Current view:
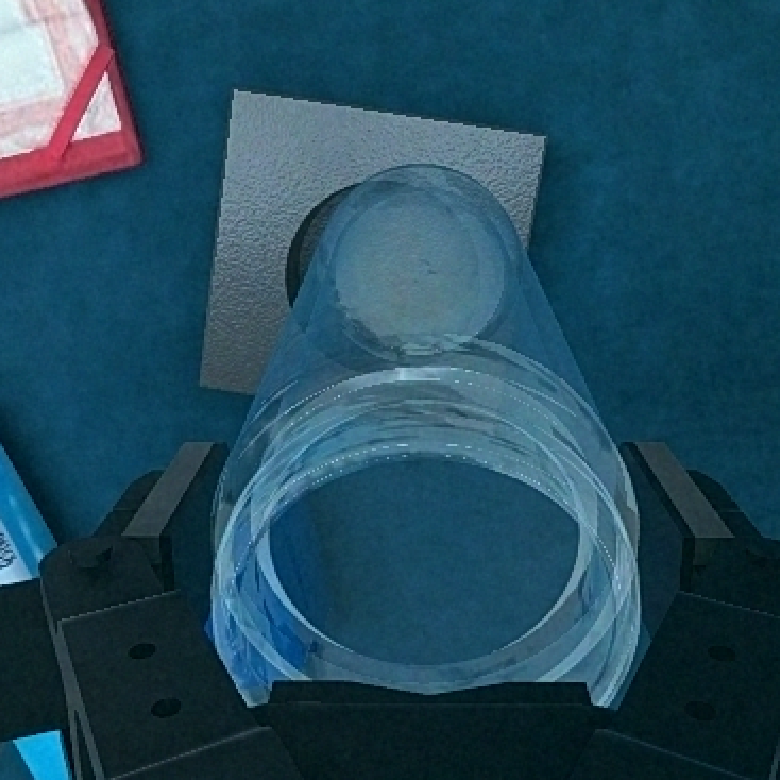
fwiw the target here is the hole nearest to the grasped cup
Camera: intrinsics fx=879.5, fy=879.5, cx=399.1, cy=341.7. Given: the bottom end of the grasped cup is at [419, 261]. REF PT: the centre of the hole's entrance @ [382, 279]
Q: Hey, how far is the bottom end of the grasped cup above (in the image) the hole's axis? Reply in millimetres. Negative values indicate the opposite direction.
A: 8.0
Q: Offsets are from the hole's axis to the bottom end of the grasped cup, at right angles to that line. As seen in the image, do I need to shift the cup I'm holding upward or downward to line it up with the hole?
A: downward
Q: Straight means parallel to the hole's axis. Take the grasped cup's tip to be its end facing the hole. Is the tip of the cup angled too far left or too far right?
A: Too far left
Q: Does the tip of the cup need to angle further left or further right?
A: Further right
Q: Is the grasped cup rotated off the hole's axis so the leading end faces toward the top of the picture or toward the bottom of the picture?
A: up
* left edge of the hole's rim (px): [285, 278]
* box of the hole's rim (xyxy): [285, 181, 479, 374]
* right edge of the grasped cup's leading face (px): [517, 260]
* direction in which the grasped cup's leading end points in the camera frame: [0.01, -0.35, 0.94]
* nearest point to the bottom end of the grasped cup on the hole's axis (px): [377, 284]
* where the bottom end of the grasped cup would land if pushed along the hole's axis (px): [421, 257]
